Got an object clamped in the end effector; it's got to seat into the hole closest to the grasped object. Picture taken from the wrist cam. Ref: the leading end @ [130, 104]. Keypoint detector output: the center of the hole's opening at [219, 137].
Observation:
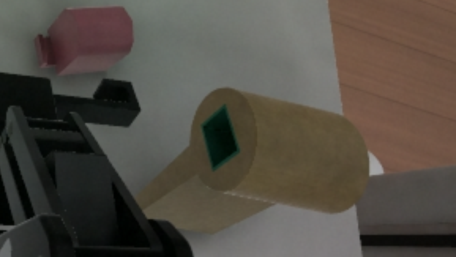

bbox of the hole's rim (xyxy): [202, 107, 237, 167]
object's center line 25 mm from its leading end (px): [63, 96]
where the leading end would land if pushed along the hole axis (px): [224, 125]
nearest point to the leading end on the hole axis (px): [125, 116]

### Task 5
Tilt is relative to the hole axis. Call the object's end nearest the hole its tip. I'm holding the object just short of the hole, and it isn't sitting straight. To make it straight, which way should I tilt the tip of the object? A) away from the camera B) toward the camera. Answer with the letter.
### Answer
B

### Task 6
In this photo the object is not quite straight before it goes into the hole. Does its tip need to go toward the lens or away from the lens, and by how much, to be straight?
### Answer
Toward the lens, 4°

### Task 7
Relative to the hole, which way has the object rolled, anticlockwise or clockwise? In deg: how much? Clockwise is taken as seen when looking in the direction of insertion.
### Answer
anticlockwise, 6°

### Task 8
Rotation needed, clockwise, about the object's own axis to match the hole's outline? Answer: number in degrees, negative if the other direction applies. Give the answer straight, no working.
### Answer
6

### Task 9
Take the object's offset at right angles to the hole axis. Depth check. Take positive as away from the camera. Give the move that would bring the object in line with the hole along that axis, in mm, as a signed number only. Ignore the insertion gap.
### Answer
+2.2

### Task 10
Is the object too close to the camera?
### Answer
Yes.

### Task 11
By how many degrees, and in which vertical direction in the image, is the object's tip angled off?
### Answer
6° up

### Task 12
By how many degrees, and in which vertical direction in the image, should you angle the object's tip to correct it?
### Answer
6° down
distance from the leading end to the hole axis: 5.1 mm
